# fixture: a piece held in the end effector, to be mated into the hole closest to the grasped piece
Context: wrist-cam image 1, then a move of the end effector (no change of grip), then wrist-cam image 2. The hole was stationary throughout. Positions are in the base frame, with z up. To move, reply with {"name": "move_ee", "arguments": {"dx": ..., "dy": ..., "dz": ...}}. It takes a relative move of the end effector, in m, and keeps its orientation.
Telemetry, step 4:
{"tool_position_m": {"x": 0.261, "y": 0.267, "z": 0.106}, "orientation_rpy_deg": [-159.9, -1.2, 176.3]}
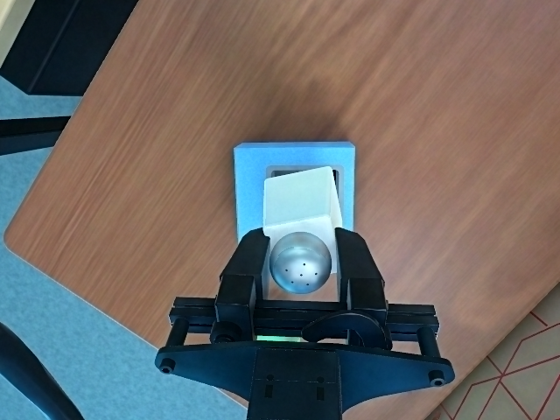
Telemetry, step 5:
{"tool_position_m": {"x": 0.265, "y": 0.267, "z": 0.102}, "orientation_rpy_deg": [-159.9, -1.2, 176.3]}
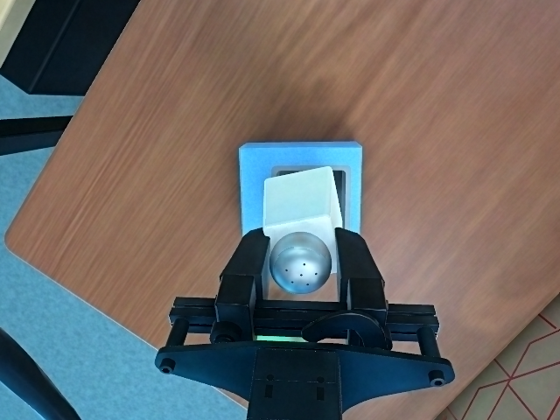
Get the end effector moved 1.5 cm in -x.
{"name": "move_ee", "arguments": {"dx": -0.015, "dy": 0.000, "dz": 0.000}}
